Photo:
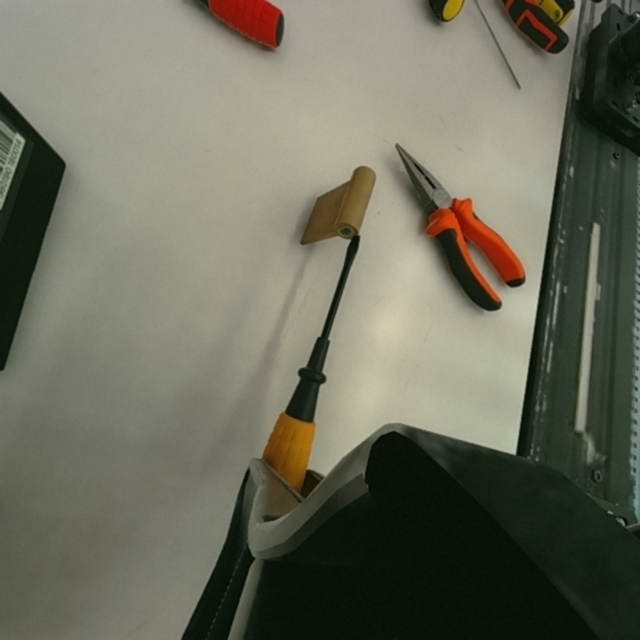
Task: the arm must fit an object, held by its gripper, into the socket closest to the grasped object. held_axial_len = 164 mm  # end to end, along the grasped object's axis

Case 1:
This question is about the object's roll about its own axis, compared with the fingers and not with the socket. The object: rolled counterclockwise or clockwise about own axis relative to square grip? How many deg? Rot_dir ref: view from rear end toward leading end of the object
Unclear from this view: probably between 59° clockwise and 24° clockwise. A closer look or another angle would help.
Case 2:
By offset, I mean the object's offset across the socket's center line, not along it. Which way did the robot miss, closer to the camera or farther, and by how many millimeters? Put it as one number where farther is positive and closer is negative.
-2 mm
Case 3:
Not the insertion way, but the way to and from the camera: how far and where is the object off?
2 mm too close to the camera
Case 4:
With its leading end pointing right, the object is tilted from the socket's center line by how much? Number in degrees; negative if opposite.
0
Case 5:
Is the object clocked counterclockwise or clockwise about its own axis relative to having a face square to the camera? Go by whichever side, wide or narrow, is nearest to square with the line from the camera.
Counterclockwise
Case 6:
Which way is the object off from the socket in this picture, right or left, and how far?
Right, 7 mm
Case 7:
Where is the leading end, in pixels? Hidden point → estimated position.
(356, 235)
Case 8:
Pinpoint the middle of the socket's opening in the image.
(346, 231)
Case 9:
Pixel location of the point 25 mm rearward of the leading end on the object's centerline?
(345, 271)
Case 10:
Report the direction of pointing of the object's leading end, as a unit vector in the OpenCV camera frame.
[0.31, -0.92, 0.24]
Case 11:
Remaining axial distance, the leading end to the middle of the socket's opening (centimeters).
0.2 cm
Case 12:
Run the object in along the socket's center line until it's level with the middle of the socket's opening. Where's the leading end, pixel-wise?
(357, 233)
